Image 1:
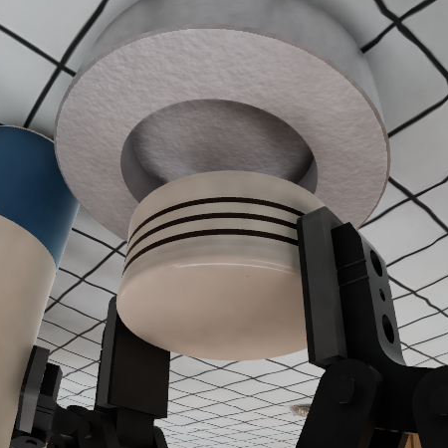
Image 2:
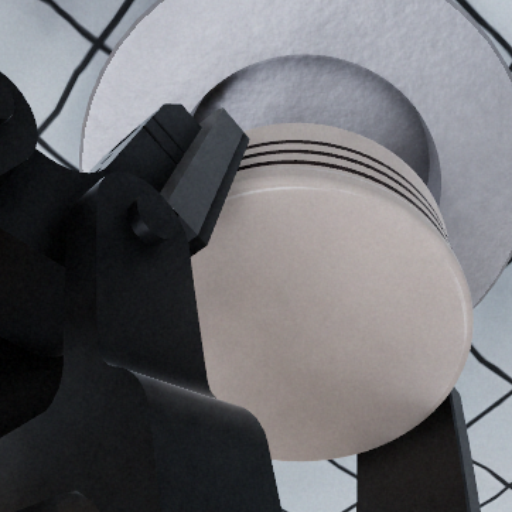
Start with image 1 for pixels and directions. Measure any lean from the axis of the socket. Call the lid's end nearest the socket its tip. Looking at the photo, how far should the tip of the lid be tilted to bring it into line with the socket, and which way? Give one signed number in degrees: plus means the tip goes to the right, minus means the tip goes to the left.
4°
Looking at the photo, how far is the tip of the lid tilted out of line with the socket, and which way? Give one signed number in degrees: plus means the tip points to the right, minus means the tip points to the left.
-4°
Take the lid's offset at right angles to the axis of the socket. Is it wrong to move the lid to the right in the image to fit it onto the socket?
Yes
